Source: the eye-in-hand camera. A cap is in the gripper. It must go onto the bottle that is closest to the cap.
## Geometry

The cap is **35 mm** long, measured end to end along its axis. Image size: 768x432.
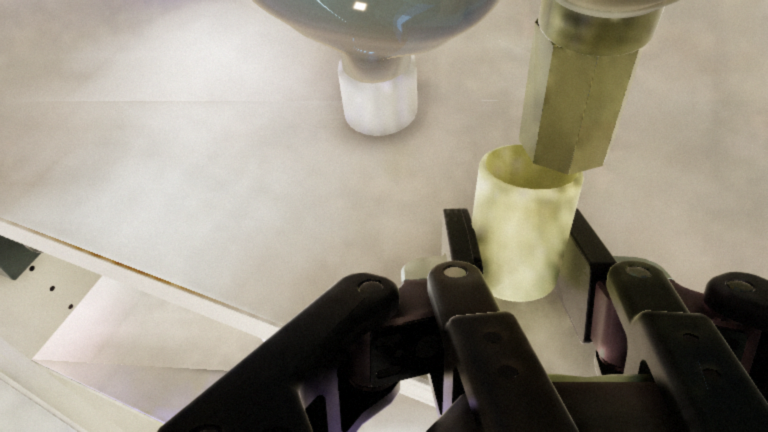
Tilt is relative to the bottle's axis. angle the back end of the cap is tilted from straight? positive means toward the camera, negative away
+17°
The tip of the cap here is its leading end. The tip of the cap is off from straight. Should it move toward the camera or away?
toward
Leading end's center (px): (531, 165)
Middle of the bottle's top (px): (565, 141)
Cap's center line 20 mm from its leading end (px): (520, 232)
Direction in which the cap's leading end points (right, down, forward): [-0.01, -0.82, -0.57]
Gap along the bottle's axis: 9.0 mm
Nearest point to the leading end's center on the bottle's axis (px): (559, 168)
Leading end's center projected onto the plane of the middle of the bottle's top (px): (535, 138)
